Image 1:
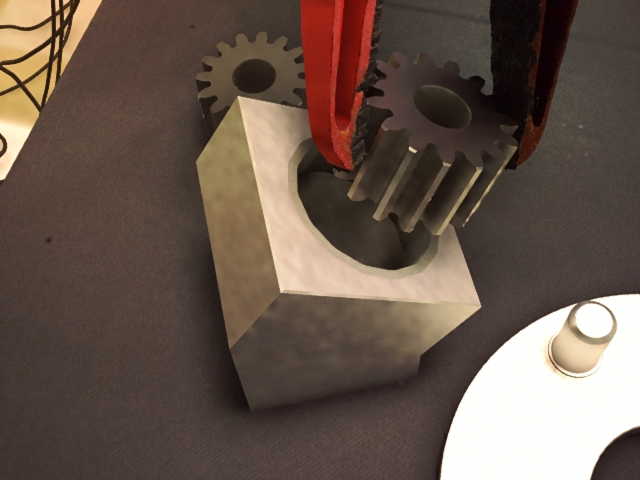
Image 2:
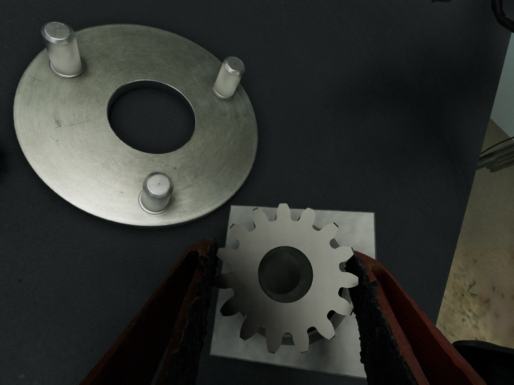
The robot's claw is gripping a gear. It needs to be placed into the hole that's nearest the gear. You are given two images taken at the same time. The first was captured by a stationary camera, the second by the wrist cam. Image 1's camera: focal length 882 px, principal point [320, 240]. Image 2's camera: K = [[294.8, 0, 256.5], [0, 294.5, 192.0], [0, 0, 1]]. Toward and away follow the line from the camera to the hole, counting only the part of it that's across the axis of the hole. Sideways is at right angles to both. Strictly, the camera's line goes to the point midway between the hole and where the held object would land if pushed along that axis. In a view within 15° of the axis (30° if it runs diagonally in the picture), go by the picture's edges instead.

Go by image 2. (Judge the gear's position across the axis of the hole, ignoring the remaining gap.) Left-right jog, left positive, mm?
-3.1 mm
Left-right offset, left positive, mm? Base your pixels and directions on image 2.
3.1 mm
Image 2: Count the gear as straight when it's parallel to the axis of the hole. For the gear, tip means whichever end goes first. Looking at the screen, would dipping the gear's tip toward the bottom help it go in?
Yes
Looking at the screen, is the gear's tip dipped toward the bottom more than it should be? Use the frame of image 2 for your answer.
No
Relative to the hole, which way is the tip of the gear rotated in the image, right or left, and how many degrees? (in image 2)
Left, 9 degrees
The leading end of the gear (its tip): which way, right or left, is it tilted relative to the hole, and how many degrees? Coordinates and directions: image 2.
Left, 9°
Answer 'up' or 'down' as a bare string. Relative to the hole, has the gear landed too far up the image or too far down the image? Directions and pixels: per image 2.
up
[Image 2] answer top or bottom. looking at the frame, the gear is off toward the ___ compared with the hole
top
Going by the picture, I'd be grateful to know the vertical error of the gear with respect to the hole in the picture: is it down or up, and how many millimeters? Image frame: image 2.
Up, 1.1 mm
